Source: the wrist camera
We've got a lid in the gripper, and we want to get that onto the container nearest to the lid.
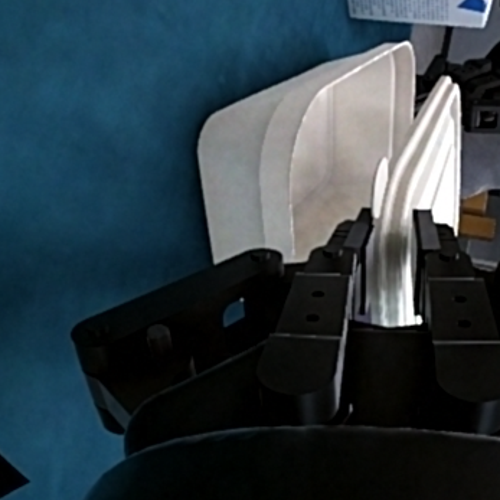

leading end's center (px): (423, 227)
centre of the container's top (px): (370, 176)
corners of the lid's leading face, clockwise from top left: (448, 61), (446, 244), (381, 456), (362, 181)
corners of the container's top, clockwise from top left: (283, 108), (416, 34), (407, 204), (304, 381)
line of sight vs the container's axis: 74 degrees
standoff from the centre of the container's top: 35.6 mm
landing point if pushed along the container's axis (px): (358, 214)

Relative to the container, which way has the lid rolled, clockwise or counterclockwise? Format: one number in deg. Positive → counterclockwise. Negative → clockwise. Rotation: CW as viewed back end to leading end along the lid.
0

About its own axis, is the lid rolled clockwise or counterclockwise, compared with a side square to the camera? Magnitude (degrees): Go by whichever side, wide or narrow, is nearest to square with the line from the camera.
counterclockwise, 31 degrees

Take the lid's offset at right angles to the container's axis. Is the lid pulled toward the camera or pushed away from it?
pulled

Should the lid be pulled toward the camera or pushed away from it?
pushed

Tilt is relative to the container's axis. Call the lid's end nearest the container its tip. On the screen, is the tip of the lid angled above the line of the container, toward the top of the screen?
No

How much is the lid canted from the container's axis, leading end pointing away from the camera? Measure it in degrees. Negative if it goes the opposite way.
0
